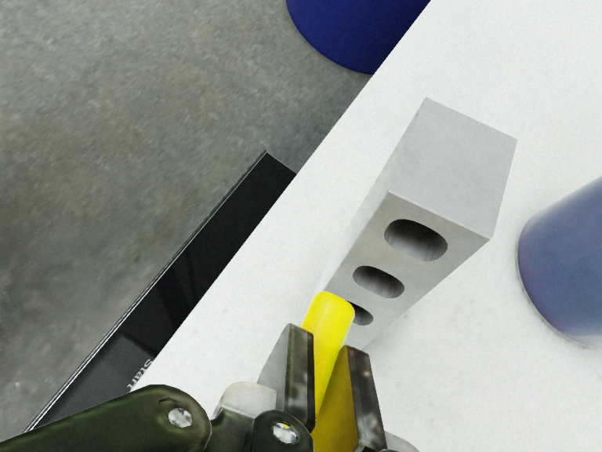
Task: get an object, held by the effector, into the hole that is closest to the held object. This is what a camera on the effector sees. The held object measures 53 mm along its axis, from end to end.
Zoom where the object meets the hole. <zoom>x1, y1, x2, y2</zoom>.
<zoom>250, 170, 460, 380</zoom>
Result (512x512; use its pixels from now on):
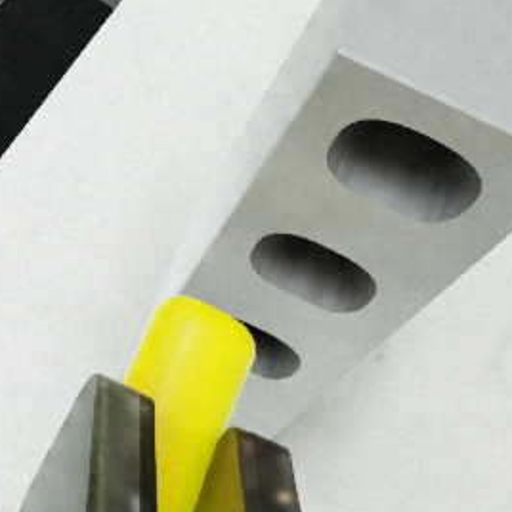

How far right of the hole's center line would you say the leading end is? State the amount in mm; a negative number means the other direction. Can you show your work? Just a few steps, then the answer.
Leading end at (212, 313), hole at (310, 274)
Gap along the axis ≈ 8.1 mm
Pushed straight in, it lands at (235, 254)
Its miss has a component of 77.2 px left
Scale that way ≈ 8.75 px/mm
Offset = 77.2 / 8.75 = 8.8 mm
=> -8.8

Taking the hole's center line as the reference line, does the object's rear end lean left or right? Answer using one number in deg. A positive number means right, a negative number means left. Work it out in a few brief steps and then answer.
Leading end at (212, 313)
10 mm back along its center line: (179, 394)
If it were straight, that would be at (180, 390)
The difference has a component of 0.5 px left
At about 9.11 px/mm, that's 0.5 / 9.11 = 0.1 mm
Its rear end leans asin(0.1 / 10) = 1° that way, so its leading end points right
=> -1

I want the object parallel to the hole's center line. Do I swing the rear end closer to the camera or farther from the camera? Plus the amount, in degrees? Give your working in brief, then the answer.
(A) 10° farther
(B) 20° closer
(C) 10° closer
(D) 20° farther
Leading end at (212, 313)
10 mm back along its center line: (179, 394)
If it were straight, that would be at (180, 390)
The difference has a component of 5.5 px farther from the camera
At about 3.18 px/mm, that's 5.5 / 3.18 = 1.7 mm
Its rear end leans asin(1.7 / 10) = 10° that way, so its leading end points closer to the camera
=> C

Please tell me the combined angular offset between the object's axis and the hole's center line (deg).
10
